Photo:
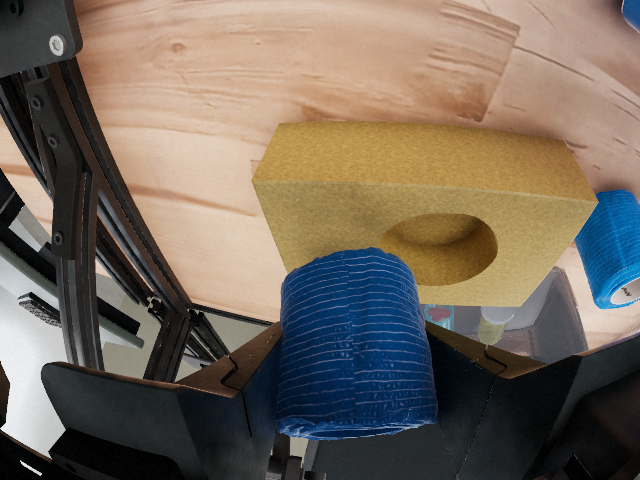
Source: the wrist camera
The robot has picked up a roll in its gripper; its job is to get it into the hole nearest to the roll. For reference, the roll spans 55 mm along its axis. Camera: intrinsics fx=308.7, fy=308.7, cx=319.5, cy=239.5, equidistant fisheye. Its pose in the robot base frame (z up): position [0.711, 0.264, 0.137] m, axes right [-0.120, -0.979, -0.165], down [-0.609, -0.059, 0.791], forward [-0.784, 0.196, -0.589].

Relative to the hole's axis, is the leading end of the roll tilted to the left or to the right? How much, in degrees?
left, 11°

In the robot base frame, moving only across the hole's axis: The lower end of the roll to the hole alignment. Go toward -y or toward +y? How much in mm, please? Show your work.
Move to the right ≈ 34.5 mm, along [0.06, -1.00, 0.00]
Move away from the viewer ≈ 3.6 mm, along [-1.00, -0.06, 0.00]
y: 34.5 × -1.0 + 3.6 × -0.06 = -34.7 mm
Final answer: -y, 34.7 mm

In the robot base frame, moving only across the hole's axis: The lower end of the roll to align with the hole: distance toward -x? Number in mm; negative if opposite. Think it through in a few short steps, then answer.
Move to the right ≈ 34.5 mm, along [0.06, -1.00, 0.00]
Move away from the viewer ≈ 3.6 mm, along [-1.00, -0.06, 0.00]
x: 34.5 × 0.06 + 3.6 × -1.0 = -1.5 mm
Final answer: 1.5

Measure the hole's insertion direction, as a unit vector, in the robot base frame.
[0.00, 0.00, -1.00]

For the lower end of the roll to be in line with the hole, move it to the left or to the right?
right

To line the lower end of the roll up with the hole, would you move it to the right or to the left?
right

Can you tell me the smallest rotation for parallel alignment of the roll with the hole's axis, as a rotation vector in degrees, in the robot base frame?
[-11, -2, 0]

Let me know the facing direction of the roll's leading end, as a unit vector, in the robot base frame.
[-0.04, 0.18, -0.98]
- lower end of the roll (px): (347, 283)
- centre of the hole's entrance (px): (436, 254)
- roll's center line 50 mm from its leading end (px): (356, 420)
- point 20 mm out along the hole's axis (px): (438, 298)
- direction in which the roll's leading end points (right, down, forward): [-0.01, -0.76, 0.65]
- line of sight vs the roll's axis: 58°
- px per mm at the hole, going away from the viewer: 1.5
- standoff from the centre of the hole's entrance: 16.8 mm
